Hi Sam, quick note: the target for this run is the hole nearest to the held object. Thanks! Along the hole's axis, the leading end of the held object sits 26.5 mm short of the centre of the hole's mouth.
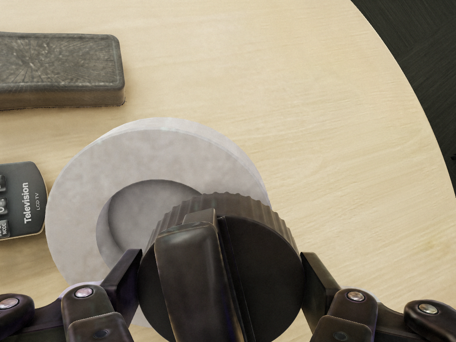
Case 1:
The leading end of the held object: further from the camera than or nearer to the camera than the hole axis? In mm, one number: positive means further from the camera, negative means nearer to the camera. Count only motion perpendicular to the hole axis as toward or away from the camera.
-11

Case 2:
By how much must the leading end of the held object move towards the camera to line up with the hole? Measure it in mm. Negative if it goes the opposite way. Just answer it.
-11

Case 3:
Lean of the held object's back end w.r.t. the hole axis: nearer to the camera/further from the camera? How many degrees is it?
nearer, 0.4°

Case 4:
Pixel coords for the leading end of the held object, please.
[221, 260]

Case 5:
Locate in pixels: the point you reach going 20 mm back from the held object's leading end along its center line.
[221, 289]

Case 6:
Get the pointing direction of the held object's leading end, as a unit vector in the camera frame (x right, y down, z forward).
[-0.02, -0.33, 0.94]

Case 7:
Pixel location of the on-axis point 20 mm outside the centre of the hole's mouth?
[154, 262]

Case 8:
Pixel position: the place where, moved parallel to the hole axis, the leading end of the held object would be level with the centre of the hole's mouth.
[221, 231]
